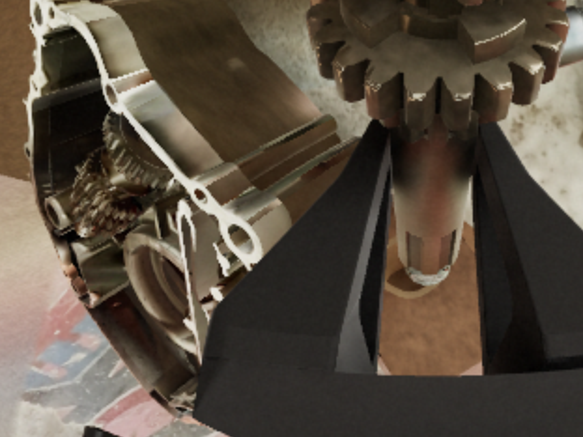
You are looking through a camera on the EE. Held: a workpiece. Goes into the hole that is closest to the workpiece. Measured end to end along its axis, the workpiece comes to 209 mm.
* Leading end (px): x=427, y=265
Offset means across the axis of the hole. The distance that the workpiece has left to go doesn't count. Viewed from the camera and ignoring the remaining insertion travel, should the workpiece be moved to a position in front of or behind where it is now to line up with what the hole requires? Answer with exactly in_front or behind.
behind
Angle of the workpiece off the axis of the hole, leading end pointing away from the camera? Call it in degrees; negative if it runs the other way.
-1
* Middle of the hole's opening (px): x=409, y=264
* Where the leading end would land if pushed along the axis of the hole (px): x=426, y=274
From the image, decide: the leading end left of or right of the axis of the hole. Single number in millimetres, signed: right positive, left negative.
6.7
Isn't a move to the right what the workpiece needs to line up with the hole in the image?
No
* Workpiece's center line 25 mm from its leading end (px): x=428, y=237
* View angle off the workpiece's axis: 22 degrees
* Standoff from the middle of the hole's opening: 9.7 mm
